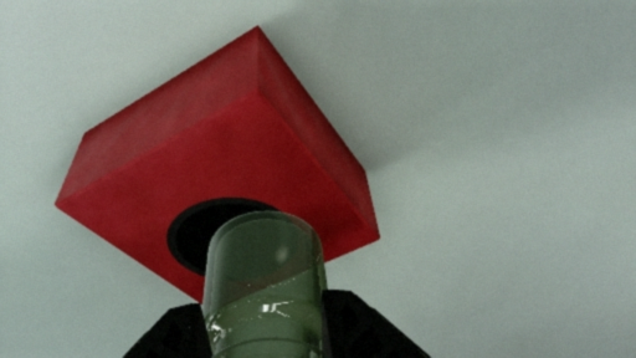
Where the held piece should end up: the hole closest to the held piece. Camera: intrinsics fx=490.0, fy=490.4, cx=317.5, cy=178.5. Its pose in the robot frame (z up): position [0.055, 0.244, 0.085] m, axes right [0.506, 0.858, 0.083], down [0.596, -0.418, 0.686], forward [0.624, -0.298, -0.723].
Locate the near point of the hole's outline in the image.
[233, 203]

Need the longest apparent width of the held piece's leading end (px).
113 px

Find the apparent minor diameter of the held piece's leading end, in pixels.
78 px

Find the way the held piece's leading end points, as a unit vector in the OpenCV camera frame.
[-0.10, -0.62, 0.78]

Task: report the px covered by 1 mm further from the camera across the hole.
3.2

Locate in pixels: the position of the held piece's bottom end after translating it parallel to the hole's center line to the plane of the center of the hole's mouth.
[265, 234]

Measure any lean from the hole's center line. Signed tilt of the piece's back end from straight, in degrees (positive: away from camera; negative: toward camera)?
-5°

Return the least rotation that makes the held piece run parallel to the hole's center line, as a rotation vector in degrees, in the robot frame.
[3, 4, 0]

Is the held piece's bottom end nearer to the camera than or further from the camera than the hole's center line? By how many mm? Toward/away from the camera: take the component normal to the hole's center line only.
nearer, 2.5 mm

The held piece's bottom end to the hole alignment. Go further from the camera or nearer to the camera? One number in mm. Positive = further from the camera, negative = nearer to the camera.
2.5

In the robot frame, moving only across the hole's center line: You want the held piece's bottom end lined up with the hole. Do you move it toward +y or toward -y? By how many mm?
-y, 6.5 mm

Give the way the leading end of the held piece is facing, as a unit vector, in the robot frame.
[0.07, -0.05, -1.00]
